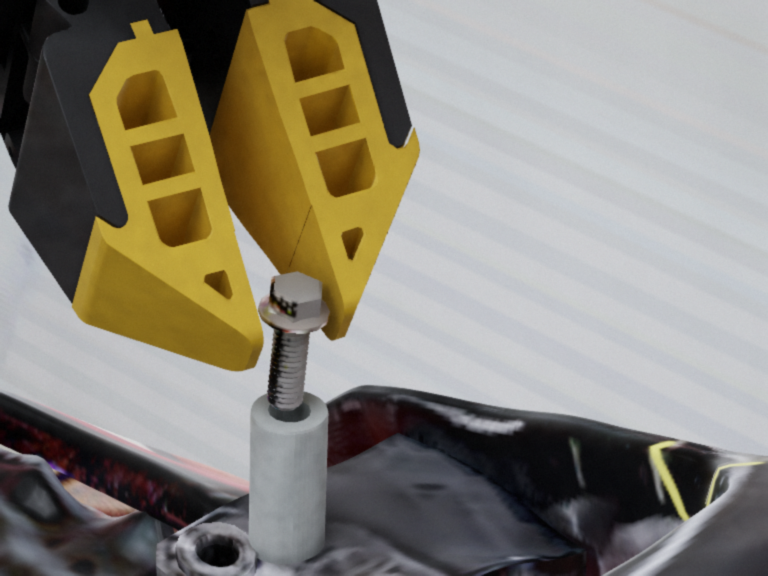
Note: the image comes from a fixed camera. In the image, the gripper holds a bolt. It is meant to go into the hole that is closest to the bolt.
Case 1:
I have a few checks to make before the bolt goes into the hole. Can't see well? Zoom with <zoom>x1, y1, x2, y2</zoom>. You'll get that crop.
<zoom>190, 270, 380, 460</zoom>
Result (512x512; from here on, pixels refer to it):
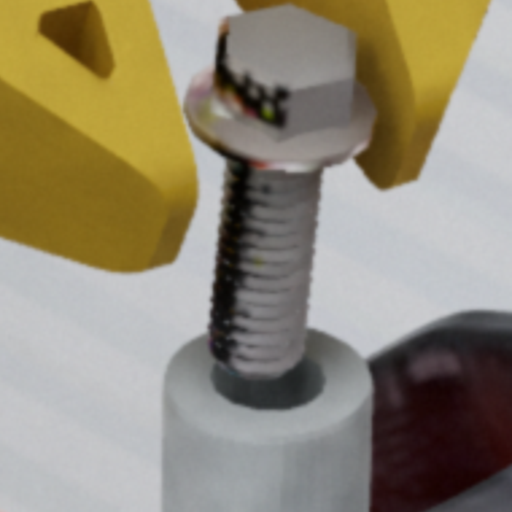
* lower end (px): (254, 358)
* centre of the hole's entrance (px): (268, 378)
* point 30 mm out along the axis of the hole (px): (276, 24)
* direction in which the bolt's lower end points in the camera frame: [-0.09, 0.84, 0.54]
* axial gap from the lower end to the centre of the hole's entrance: 2.0 mm
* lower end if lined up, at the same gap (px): (268, 355)
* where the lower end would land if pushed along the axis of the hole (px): (254, 380)
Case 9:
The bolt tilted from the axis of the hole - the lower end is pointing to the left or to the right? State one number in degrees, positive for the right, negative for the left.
-3
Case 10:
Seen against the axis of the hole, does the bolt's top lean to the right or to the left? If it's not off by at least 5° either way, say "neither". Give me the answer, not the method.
neither
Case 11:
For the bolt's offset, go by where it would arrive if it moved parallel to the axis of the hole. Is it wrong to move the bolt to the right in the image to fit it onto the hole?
No
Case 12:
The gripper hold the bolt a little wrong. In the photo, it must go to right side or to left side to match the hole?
Right side
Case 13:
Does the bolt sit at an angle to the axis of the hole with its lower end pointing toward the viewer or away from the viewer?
away
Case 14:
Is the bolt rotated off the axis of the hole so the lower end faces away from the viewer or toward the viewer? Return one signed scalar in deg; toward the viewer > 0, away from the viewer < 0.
-2
